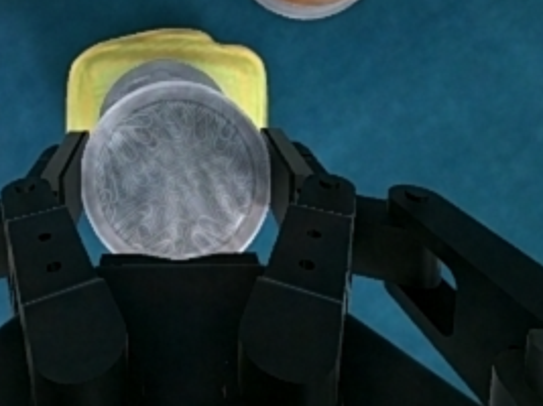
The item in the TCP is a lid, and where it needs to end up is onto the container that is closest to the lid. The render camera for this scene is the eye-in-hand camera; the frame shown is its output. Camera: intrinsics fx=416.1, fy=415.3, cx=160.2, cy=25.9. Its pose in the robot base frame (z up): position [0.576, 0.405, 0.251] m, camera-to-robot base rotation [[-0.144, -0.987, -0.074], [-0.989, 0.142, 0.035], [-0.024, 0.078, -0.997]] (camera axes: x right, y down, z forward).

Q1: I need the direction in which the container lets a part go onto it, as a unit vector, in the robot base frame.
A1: [0.00, 0.00, -1.00]

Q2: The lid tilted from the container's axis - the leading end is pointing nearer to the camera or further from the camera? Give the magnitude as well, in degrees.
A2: 8.5° further

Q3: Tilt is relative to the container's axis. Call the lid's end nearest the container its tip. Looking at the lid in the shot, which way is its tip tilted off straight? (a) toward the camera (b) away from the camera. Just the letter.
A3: b

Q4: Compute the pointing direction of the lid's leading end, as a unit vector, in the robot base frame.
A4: [-0.15, 0.02, -0.99]

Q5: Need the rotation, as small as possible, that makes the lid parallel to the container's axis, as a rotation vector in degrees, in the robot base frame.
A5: [-1, -8, 0]

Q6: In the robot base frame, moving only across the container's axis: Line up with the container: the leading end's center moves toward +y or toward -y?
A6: +y

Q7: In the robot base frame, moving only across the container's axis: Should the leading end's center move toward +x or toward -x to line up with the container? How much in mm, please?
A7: 0.2 mm +x
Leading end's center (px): [175, 170]
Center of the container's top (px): [165, 133]
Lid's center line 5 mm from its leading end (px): [175, 174]
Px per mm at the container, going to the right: 2.3

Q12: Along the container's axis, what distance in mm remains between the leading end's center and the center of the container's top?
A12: Hard to tell at this size: probably 28 to 48 mm. A closer look would settle it.
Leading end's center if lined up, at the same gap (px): [163, 171]
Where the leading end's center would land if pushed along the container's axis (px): [174, 132]
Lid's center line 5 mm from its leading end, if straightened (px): [175, 177]
